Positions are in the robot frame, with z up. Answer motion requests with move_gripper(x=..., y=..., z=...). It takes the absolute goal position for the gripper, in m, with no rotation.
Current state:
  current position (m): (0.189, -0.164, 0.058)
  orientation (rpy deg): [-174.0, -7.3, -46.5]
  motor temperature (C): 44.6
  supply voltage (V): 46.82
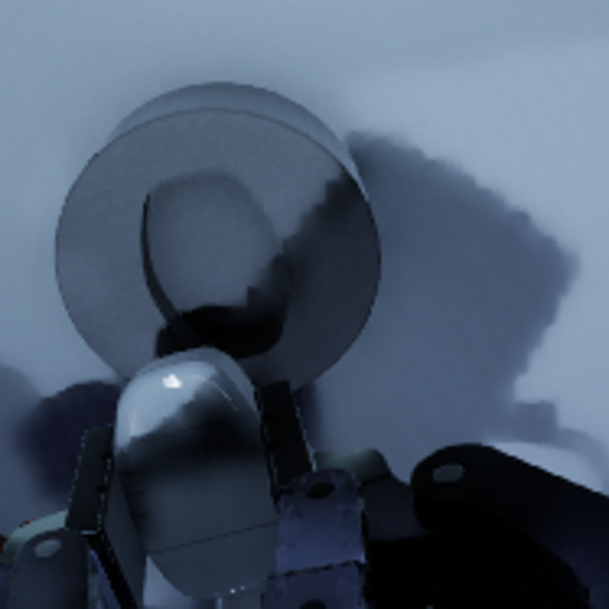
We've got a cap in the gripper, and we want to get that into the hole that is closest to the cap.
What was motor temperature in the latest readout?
44.6 C

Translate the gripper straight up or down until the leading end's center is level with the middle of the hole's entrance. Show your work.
Now at (0.189, -0.164, 0.058)
Move by (0.000, 0.000, -0.034)
x: 0.189 + 0.000 = 0.189
y: -0.164 + 0.000 = -0.164
z: 0.058 - 0.034 = 0.024
Final answer: move_gripper(x=0.189, y=-0.164, z=0.024)
